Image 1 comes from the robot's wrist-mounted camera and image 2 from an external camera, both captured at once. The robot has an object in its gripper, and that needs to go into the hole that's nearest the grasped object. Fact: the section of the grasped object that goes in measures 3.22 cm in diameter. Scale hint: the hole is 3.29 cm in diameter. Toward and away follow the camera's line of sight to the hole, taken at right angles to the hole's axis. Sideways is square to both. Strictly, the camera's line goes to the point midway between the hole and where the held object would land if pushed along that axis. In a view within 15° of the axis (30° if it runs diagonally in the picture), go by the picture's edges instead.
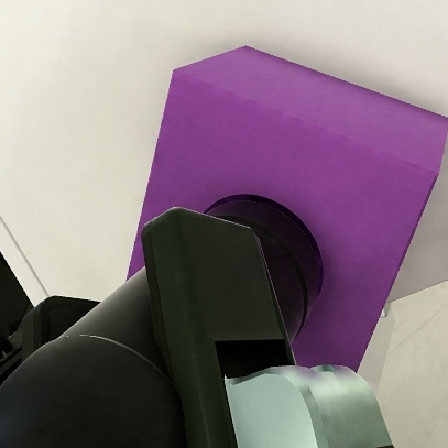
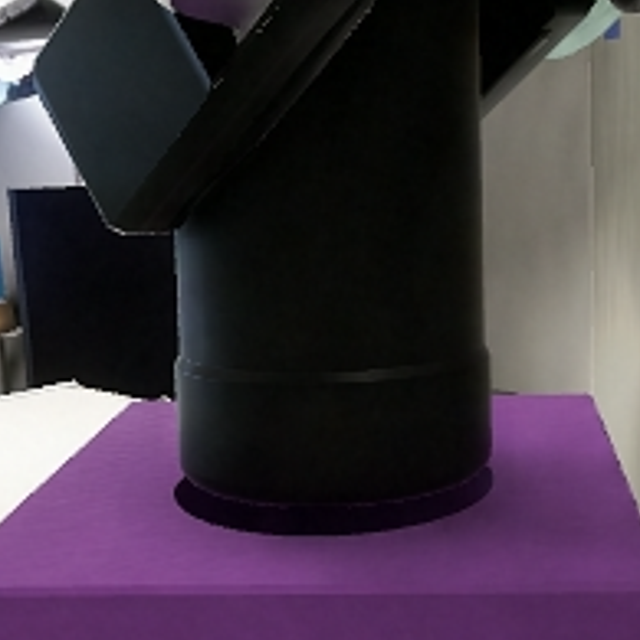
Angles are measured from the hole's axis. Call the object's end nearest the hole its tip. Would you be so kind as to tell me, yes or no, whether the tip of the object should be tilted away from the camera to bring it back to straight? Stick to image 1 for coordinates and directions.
No
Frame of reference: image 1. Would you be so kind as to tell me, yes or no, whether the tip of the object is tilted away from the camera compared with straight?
Yes
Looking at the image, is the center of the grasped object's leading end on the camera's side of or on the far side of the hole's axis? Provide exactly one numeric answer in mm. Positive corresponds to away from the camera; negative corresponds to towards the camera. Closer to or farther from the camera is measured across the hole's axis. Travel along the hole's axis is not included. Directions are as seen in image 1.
+0.1
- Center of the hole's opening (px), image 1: (254, 261)
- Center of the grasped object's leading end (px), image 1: (253, 264)
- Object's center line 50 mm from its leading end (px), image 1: (136, 409)
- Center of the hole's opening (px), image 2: (334, 480)
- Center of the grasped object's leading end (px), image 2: (336, 471)
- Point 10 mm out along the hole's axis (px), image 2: (331, 386)
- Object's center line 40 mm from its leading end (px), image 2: (325, 79)
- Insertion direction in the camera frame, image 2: [0.04, 0.99, 0.14]
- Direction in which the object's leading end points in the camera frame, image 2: [0.03, 1.00, 0.08]
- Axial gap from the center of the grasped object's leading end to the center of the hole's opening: 1.0 mm
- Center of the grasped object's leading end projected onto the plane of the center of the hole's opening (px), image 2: (337, 481)
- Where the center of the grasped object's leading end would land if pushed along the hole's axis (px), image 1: (255, 262)
